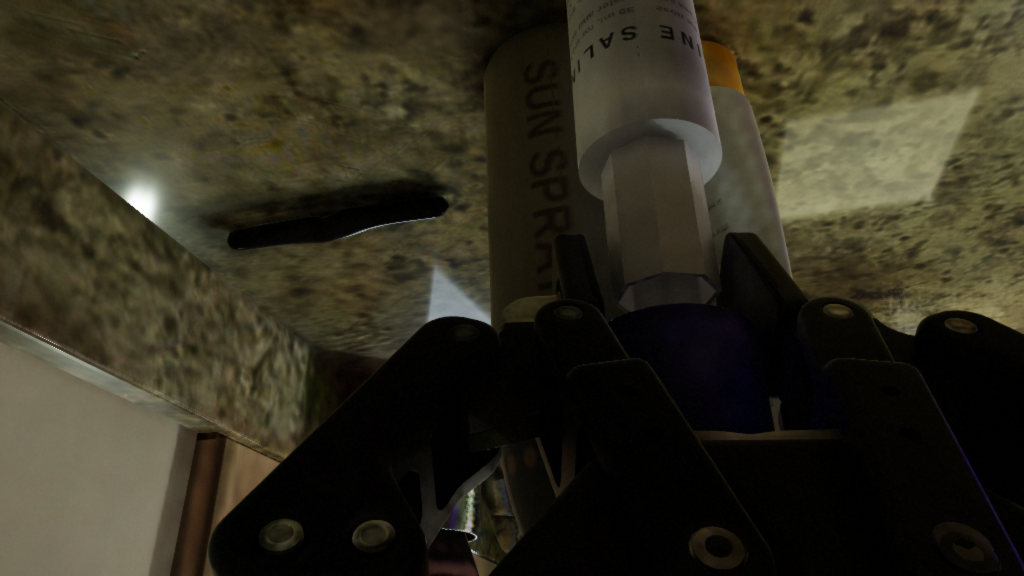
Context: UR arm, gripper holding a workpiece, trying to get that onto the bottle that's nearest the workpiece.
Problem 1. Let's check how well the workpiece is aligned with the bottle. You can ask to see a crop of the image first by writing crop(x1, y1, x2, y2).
crop(520, 260, 750, 490)
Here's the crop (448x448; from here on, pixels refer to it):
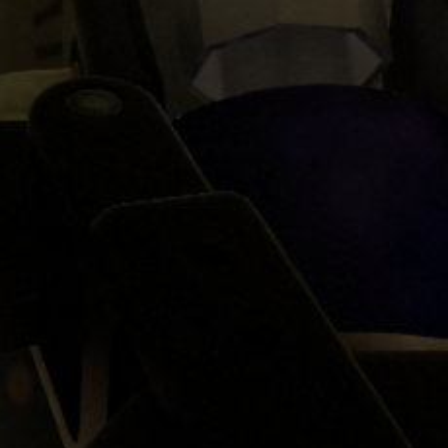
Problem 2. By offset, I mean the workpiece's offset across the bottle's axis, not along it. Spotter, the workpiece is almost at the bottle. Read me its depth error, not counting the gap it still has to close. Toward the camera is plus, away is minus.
+2.0 mm
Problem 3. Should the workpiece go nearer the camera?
No
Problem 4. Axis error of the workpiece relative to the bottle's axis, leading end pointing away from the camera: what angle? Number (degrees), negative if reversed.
+5
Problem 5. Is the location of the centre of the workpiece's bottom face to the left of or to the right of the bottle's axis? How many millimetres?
left, 0.6 mm
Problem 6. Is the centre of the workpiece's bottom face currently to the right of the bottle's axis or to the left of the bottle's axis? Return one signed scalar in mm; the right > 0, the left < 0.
-0.6
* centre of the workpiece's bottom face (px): (292, 164)
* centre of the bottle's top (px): (285, 72)
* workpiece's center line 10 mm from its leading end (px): (303, 248)
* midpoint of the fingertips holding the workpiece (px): (254, 15)
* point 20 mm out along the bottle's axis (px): (307, 238)
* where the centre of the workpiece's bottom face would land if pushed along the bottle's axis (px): (279, 65)
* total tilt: 5 degrees
